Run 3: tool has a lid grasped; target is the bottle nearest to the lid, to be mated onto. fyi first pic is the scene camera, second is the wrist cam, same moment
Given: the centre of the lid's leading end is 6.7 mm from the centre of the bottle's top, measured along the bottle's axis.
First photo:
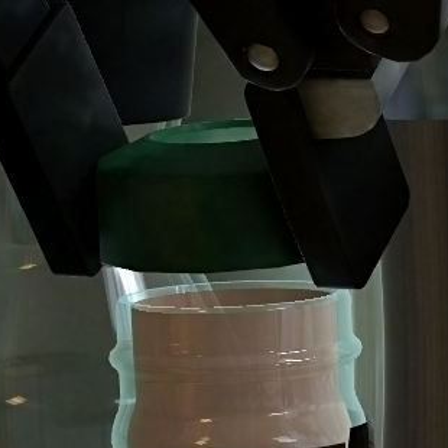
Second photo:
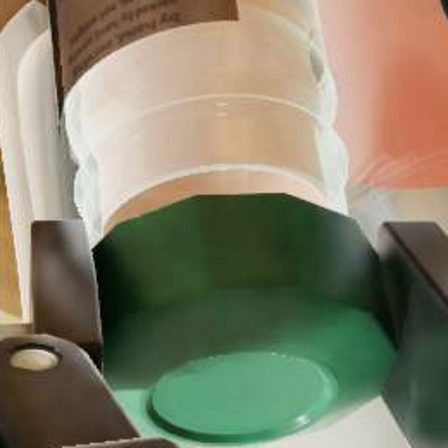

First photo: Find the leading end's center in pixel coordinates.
(235, 247)
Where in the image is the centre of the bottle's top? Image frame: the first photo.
(233, 293)
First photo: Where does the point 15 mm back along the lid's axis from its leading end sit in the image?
(228, 147)
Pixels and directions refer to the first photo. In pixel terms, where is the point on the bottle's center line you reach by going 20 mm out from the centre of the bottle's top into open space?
(227, 158)
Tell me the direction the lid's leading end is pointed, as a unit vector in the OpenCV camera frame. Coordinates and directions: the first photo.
[0.08, 0.98, 0.21]
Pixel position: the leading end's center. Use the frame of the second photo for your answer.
(221, 286)
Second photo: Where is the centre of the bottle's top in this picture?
(215, 237)
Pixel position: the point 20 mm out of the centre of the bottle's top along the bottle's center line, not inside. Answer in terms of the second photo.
(232, 369)
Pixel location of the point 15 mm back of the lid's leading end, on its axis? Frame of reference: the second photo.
(235, 383)
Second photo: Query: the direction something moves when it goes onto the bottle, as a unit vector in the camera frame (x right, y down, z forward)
[0.01, -0.84, 0.54]
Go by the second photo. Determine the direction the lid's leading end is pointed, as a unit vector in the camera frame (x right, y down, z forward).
[0.02, -0.79, 0.61]
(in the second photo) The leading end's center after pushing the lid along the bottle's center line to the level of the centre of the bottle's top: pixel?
(215, 244)
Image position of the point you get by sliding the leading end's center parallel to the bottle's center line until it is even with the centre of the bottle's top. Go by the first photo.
(237, 291)
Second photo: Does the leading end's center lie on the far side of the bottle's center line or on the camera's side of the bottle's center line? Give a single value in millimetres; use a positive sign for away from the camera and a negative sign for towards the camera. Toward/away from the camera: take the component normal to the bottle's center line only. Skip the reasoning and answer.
2.0
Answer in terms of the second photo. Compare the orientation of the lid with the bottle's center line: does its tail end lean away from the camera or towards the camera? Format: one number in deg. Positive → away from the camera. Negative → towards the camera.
-5
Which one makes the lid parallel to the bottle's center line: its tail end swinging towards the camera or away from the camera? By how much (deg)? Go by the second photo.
away, 5°
